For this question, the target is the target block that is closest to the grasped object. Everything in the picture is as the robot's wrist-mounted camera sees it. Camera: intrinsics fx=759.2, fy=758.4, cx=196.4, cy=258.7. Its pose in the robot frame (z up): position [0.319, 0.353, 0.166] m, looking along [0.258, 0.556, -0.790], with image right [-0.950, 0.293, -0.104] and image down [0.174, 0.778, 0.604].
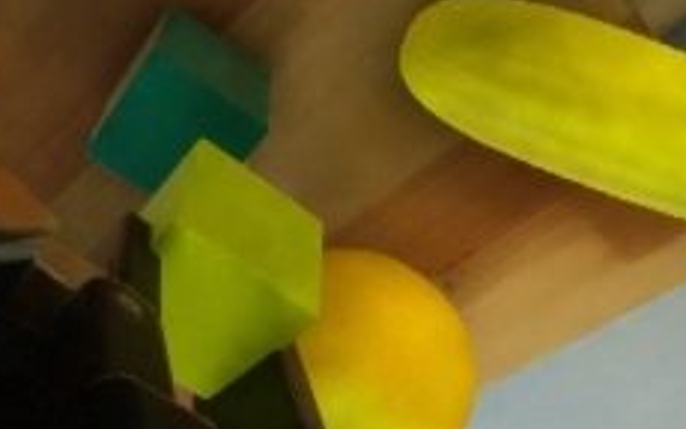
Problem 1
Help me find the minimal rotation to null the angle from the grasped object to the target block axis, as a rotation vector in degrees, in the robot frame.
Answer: [-2, -2, 0]
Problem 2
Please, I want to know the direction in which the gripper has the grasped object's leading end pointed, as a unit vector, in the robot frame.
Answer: [-0.04, 0.03, -1.00]
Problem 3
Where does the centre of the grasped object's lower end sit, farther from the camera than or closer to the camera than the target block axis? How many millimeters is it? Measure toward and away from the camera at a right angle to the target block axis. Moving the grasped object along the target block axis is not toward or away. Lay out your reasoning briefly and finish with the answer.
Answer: Leading end at [220, 227], target block at [174, 143]
Gap along the axis ≈ 18.2 mm
Pushed straight on, it lands at [226, 180]
Its miss has a component of 25.4 px farther from the camera
Scale that way ≈ 4.04 px/mm
Offset = 25.4 / 4.04 = 6.3 mm
So: farther, 6.3 mm
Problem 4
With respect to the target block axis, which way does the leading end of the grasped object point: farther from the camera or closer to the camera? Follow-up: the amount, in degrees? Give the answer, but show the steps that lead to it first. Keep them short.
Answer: If it were straight, the grasped object would be seen about 35° from end-on
It's seen about 34° from end-on
Its tail end leans 35 - 34 = 1° closer to the camera, so its leading end points farther from the camera
So: farther, 1°
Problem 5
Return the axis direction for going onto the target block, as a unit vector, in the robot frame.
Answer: [0.00, 0.00, -1.00]
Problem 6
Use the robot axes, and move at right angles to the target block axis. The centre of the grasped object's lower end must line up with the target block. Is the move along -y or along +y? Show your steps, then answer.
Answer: Move right ≈ -12.5 mm, along [-0.89, 0.45, 0.00]
Move farther from the camera ≈ -6.3 mm, along [0.45, 0.89, 0.00]
y: -12.5 × 0.45 + -6.3 × 0.89 = -11.2 mm
So: -y
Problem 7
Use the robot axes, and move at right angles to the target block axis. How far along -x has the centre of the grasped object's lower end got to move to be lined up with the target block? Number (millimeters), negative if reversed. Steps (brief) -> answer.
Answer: Move right ≈ -12.5 mm, along [-0.89, 0.45, 0.00]
Move farther from the camera ≈ -6.3 mm, along [0.45, 0.89, 0.00]
x: -12.5 × -0.89 + -6.3 × 0.45 = 8.3 mm
So: -8.3
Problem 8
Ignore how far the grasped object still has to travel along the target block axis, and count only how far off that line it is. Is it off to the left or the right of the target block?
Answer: right
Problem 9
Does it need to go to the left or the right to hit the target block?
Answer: left
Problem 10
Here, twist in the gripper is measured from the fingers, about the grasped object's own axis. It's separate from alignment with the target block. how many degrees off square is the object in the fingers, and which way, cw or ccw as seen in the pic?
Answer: 5° ccw
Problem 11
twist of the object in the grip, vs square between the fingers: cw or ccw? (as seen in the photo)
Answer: ccw
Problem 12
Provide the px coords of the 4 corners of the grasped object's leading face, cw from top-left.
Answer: [202, 134], [325, 221], [235, 308], [121, 234]
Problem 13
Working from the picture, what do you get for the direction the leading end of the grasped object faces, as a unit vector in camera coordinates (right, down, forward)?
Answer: [0.15, -0.58, 0.80]
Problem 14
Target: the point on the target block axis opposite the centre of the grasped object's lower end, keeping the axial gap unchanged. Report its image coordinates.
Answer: [162, 189]
